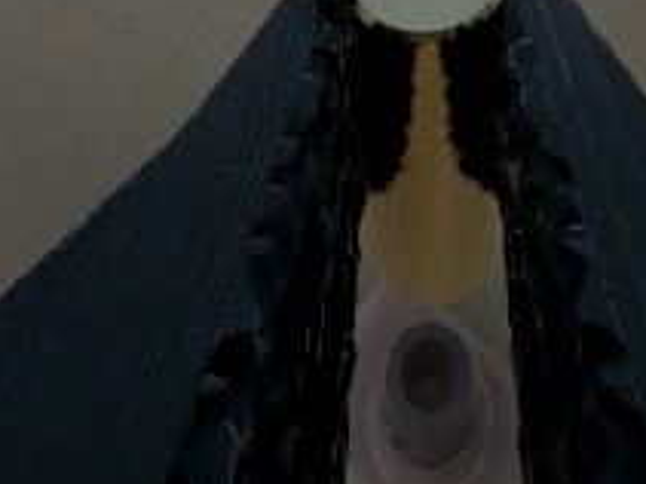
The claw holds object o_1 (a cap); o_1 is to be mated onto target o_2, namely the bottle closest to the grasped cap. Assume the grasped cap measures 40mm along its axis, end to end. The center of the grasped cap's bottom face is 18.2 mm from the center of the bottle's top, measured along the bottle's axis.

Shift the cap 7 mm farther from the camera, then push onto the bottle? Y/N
No. That move goes the wrong way. Move the cap 7 mm closer to the camera. Then push it straight on.
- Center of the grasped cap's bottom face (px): (434, 219)
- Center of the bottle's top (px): (429, 374)
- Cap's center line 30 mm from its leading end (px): (427, 37)
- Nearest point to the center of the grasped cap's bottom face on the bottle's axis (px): (427, 290)
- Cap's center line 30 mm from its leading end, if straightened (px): (432, 40)
